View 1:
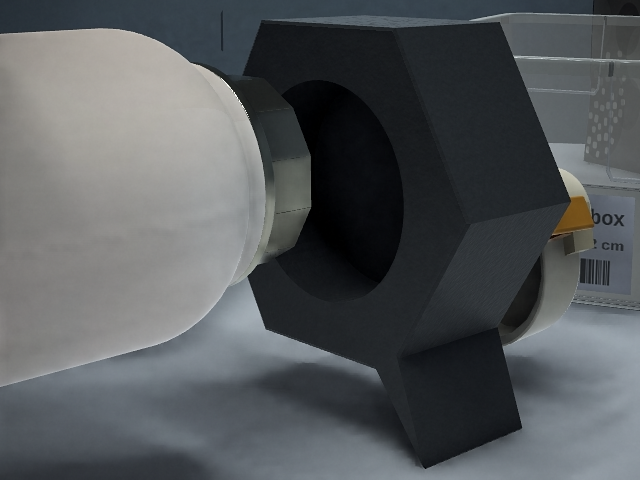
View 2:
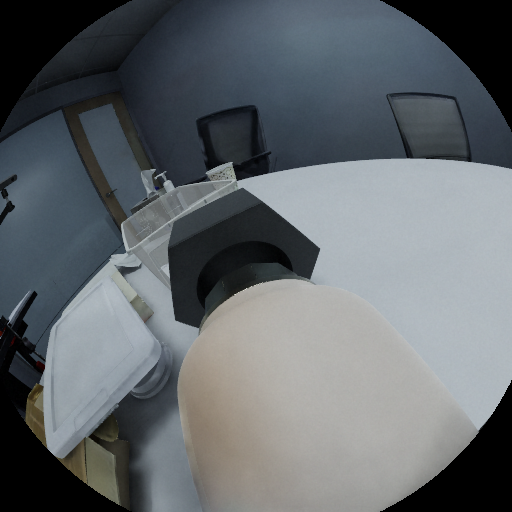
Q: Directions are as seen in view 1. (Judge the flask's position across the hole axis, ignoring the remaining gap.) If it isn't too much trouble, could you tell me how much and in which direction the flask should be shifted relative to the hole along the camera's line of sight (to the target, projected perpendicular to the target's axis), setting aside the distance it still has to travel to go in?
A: 3.5 mm away from the camera
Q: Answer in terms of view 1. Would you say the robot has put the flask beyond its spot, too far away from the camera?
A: No
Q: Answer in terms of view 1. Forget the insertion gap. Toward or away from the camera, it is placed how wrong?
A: Too much toward the camera
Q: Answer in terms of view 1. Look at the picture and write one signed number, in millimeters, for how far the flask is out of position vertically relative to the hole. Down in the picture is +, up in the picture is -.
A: -11.3 mm
